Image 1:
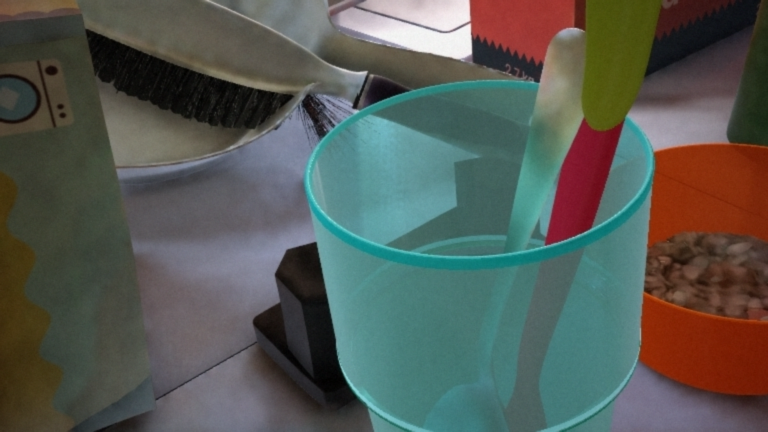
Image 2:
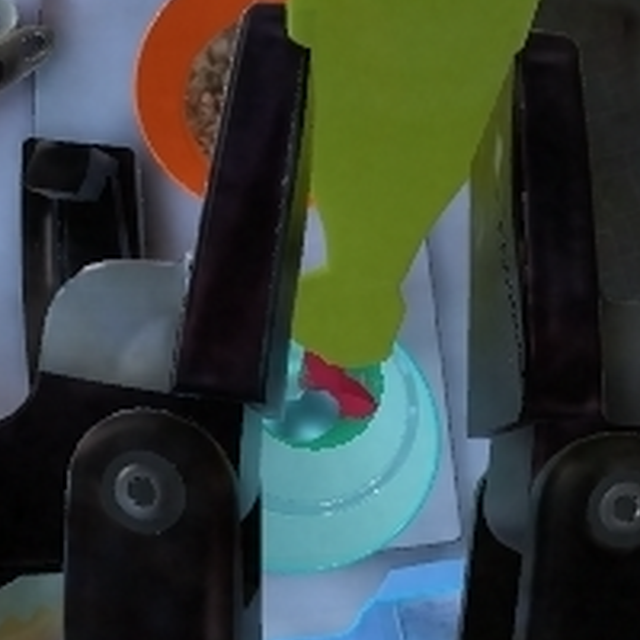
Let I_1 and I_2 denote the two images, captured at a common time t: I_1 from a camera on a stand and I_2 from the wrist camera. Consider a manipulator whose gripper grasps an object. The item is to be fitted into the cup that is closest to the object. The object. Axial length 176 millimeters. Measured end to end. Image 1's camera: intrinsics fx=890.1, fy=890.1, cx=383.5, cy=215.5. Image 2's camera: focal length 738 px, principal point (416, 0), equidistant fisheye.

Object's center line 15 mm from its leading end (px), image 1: (612, 70)
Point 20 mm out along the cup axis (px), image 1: (470, 83)
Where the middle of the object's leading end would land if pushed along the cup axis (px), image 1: (593, 151)
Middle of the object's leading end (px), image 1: (594, 129)

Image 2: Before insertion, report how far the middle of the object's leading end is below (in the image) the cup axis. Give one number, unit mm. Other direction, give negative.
-23.0

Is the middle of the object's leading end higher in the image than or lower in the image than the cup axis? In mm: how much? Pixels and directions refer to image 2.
23.0 mm higher
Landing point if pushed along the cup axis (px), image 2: (350, 364)

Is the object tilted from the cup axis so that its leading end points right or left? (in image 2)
Left

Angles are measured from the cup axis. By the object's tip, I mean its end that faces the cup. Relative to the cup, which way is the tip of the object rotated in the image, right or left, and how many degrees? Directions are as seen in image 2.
Left, 3 degrees
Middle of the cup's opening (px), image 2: (288, 439)

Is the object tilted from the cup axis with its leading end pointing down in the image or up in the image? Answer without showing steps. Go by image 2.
Down

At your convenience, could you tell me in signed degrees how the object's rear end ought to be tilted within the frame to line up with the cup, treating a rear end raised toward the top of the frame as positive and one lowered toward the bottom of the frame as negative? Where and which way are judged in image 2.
-17°
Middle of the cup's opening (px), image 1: (475, 156)
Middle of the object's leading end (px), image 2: (350, 366)
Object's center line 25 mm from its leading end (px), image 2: (355, 346)

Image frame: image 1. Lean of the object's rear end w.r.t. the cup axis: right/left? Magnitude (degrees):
15 degrees right
